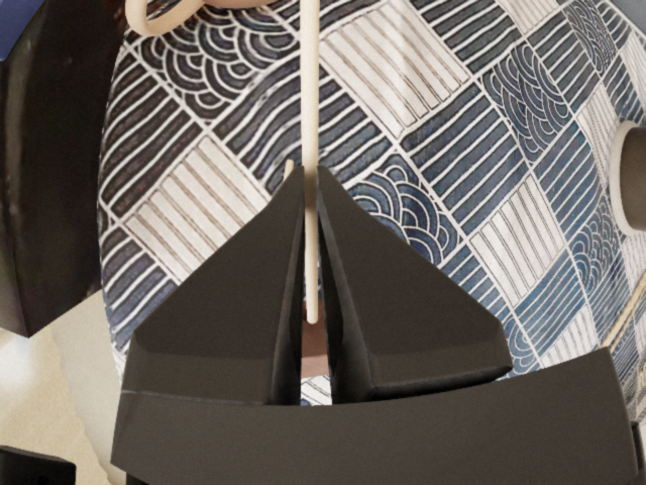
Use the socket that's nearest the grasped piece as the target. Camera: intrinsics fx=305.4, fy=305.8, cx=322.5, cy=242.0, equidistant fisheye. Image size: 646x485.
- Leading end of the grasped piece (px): (312, 320)
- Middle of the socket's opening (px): (310, 314)
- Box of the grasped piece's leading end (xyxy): [307, 315, 317, 324]
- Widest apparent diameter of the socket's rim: 21 px
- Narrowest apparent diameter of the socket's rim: 16 px
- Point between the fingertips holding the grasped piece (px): (310, 180)
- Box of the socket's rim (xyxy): [299, 305, 320, 322]
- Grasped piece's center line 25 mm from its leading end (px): (311, 284)
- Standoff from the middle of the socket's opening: 5 mm
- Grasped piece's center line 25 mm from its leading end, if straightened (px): (320, 285)
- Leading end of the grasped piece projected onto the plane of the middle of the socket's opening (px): (311, 325)
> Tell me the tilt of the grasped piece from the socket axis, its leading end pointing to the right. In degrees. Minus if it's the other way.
9
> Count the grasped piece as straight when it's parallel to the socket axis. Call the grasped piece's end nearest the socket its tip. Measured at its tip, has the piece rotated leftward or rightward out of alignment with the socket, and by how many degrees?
Rightward, 9°
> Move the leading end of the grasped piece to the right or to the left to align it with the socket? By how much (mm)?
2 mm left
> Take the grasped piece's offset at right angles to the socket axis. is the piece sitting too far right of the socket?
yes
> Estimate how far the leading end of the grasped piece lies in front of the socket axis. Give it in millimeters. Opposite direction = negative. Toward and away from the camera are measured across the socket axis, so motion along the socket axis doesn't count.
7
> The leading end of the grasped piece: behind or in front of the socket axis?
In front
